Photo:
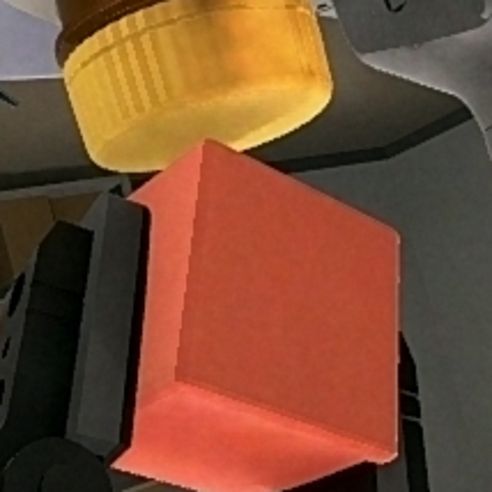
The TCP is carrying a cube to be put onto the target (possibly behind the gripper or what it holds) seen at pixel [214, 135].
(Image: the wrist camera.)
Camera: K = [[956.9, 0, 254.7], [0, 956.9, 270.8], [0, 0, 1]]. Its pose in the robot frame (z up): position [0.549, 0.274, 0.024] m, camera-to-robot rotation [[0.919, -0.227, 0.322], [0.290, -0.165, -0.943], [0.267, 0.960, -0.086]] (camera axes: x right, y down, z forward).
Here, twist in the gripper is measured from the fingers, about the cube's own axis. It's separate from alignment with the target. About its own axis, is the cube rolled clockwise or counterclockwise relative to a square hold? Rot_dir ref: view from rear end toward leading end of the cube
clockwise
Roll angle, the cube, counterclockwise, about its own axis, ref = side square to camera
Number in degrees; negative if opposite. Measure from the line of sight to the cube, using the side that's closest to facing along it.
-33
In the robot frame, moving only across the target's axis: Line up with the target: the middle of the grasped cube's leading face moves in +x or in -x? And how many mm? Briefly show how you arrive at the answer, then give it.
Move right ≈ 0.7 mm, along [0.95, 0.32, 0.00]
Move away from the camera ≈ -0.2 mm, along [0.32, -0.95, 0.00]
x: 0.7 × 0.95 + -0.2 × 0.32 = 0.6 mm
Answer: 0.6 mm +x
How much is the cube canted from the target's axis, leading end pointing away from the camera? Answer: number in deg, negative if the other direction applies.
+25
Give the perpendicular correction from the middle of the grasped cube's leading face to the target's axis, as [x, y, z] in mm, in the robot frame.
[0.6, 0.4, 0.0]
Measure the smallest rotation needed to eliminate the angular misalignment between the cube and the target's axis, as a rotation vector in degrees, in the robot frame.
[17, 25, 0]
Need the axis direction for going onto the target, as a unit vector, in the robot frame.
[0.00, 0.00, -1.00]
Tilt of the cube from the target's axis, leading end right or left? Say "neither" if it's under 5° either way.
right
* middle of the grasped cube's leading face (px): (236, 230)
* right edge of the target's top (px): (333, 102)
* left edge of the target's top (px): (94, 167)
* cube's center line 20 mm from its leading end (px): (223, 352)
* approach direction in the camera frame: [-0.27, -0.96, 0.09]
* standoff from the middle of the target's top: 15.1 mm
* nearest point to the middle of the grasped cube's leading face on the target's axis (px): (240, 229)
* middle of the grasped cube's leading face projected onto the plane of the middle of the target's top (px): (210, 136)
